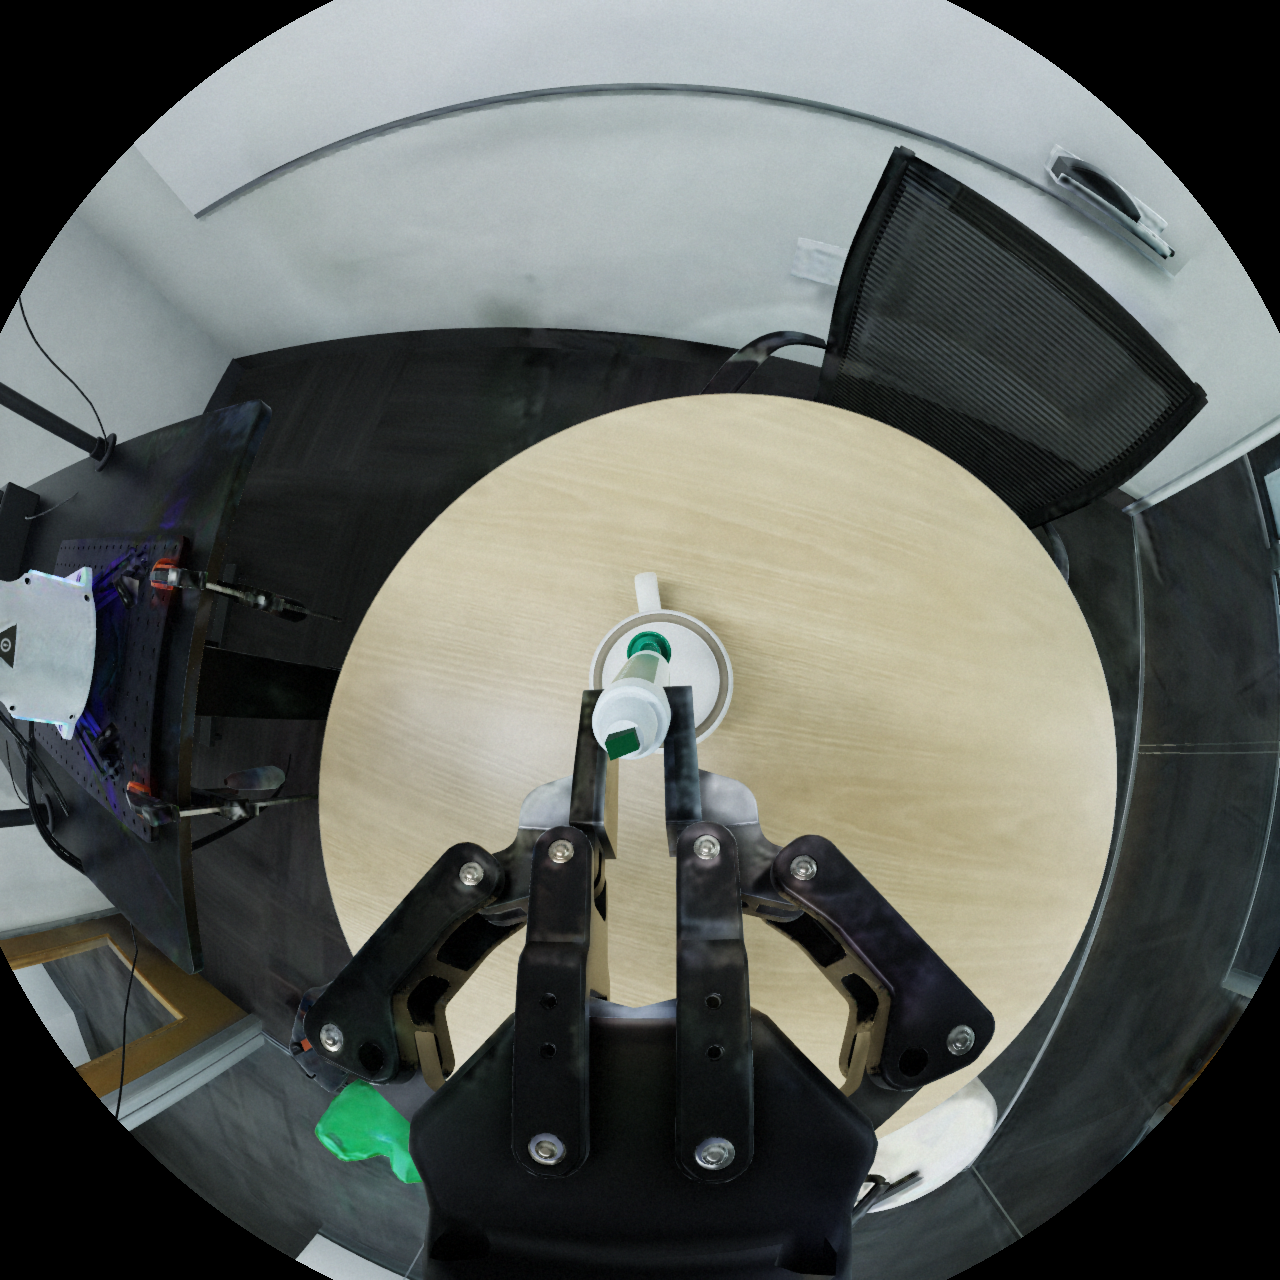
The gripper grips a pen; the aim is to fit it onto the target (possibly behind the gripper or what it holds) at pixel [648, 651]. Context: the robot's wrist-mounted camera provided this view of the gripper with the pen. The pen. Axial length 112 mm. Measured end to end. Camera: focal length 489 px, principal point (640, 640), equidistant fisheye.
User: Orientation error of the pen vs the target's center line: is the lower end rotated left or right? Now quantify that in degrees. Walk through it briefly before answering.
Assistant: Lower end at (647, 673)
50 mm back along its center line: (640, 692)
If it were straight, that would be at (638, 657)
The difference has a component of 1.5 px right
At about 3.38 px/mm, that's 1.5 / 3.38 = 0.4 mm
Its upper end leans asin(0.4 / 50) = 0° that way
Final answer: 0°

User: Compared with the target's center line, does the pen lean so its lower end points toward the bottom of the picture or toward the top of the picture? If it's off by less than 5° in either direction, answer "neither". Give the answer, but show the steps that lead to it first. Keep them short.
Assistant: Lower end at (647, 673)
50 mm back along its center line: (640, 692)
If it were straight, that would be at (638, 657)
The difference has a component of 34.3 px toward the bottom of the picture
At about 3.37 px/mm, that's 34.3 / 3.37 = 10.2 mm
Its upper end leans asin(10.2 / 50) = 12° that way, so its lower end points toward the top of the picture
Final answer: up

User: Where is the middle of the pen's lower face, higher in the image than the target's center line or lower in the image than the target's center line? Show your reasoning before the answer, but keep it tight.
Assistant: Lower end at (647, 673), target at (648, 651)
Gap along the axis ≈ 4.3 mm
Pushed straight on, it lands at (647, 673)
Its miss has a component of 22.6 px toward the bottom of the picture
Scale that way ≈ 2.44 px/mm
Offset = 22.6 / 2.44 = 9.3 mm
Final answer: lower
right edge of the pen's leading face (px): (670, 672)
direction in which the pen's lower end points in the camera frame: [0.05, -0.05, 1.00]
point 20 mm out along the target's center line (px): (645, 644)
